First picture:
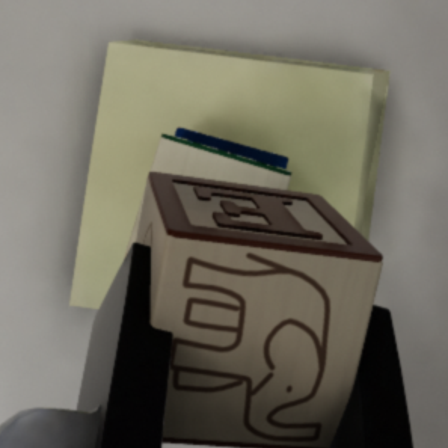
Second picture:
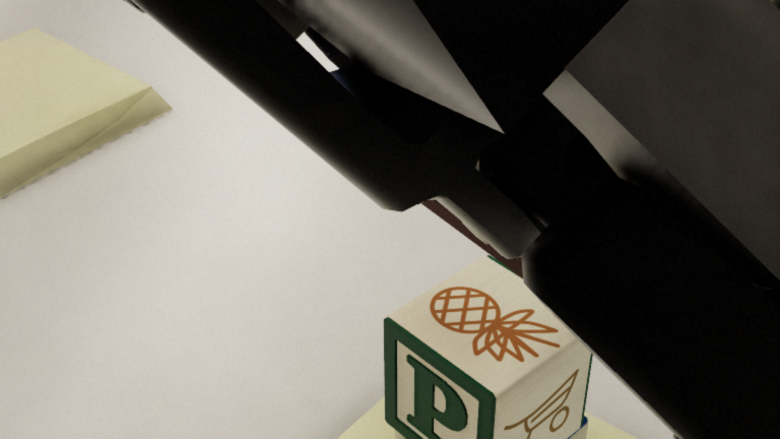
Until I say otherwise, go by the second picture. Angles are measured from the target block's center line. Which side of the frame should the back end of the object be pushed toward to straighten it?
Left

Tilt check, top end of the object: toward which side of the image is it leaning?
Right

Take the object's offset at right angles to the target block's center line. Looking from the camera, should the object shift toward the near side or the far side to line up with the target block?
Far side

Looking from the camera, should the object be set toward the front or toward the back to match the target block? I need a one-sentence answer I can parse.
It should be set toward the back.

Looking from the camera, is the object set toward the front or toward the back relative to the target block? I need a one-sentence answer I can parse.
It is set toward the front.

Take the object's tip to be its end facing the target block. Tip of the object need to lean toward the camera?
Yes

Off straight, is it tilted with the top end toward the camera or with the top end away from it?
Top toward

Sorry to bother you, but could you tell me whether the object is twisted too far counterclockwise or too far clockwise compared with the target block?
Counterclockwise

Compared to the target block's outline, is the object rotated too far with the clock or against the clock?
against

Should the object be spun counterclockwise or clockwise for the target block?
Clockwise

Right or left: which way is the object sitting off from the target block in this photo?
right

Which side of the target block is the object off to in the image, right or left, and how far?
Right, 2.4 mm
